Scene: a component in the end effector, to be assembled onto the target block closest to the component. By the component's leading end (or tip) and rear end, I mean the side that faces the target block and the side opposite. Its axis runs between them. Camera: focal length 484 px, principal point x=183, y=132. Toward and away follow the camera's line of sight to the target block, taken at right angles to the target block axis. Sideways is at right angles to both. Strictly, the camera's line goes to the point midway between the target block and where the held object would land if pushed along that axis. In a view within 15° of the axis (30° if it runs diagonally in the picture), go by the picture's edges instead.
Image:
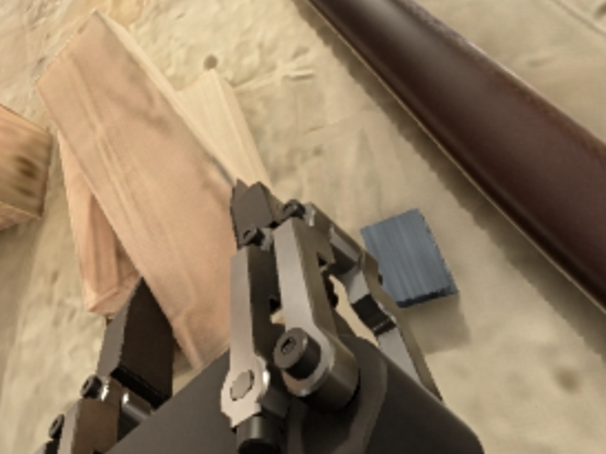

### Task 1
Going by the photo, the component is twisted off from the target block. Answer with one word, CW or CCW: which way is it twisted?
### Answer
CCW
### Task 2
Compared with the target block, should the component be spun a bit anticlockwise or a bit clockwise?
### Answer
clockwise
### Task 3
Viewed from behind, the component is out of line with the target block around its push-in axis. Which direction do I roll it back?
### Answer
Clockwise
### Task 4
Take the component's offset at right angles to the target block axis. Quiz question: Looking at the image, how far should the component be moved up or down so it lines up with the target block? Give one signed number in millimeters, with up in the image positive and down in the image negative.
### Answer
+2.6 mm
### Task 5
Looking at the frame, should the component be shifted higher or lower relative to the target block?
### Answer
Higher
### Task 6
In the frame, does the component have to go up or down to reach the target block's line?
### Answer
It has to go up in the frame.
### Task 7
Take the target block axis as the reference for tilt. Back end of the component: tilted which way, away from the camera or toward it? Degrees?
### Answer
Toward the camera, 12.1°
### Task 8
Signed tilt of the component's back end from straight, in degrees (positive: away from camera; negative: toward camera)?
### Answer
-12.1°
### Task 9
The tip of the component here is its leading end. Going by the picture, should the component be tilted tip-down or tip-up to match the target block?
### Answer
tip-down
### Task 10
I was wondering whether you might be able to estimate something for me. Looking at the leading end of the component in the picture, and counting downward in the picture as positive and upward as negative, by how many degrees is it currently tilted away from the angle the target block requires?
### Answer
-9.0°
